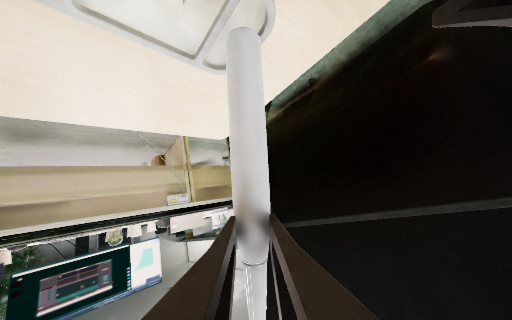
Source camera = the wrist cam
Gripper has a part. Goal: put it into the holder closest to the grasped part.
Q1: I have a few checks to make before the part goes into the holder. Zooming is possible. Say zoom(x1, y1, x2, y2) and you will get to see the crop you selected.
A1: zoom(120, 0, 340, 220)
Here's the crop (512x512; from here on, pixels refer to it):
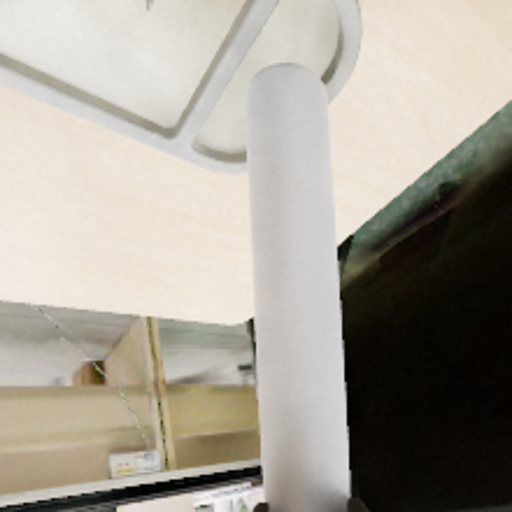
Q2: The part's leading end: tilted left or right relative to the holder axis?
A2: Right
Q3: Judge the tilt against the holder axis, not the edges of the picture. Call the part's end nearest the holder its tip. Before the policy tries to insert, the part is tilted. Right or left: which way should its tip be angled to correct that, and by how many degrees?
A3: Left, 11.0 degrees
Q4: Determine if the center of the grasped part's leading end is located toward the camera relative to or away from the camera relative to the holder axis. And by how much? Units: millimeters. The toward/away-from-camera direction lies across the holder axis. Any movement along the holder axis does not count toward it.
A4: Toward, 12 mm
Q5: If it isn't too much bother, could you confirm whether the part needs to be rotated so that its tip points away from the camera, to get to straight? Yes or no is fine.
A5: Yes
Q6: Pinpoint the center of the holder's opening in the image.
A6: (270, 97)
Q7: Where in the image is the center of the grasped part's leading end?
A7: (286, 94)
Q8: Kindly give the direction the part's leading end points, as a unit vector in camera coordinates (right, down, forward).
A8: [-0.06, -0.99, 0.09]
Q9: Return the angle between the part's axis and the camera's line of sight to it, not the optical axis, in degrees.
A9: 50.3 degrees
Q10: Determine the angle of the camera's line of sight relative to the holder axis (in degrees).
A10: 40.1 degrees
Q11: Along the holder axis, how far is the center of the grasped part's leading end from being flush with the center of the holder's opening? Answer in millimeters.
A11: 15 mm
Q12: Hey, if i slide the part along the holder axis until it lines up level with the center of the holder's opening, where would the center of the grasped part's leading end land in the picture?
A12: (276, 58)
